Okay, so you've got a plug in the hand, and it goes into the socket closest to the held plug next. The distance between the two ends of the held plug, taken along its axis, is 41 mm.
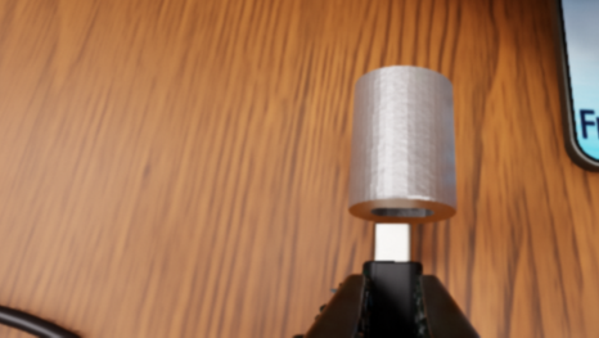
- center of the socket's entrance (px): [402, 212]
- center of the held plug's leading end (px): [393, 224]
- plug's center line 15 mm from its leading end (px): [392, 303]
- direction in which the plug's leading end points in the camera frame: [0.02, -0.92, 0.40]
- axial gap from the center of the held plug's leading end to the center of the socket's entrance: 1.8 mm
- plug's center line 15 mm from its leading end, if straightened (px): [391, 302]
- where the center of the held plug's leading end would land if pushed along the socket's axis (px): [393, 216]

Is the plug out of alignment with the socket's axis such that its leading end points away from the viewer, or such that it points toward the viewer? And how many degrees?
2° toward

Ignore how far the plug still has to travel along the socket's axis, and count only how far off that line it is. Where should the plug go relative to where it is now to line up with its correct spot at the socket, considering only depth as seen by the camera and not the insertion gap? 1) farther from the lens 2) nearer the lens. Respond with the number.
2

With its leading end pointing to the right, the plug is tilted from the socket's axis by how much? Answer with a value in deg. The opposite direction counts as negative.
0
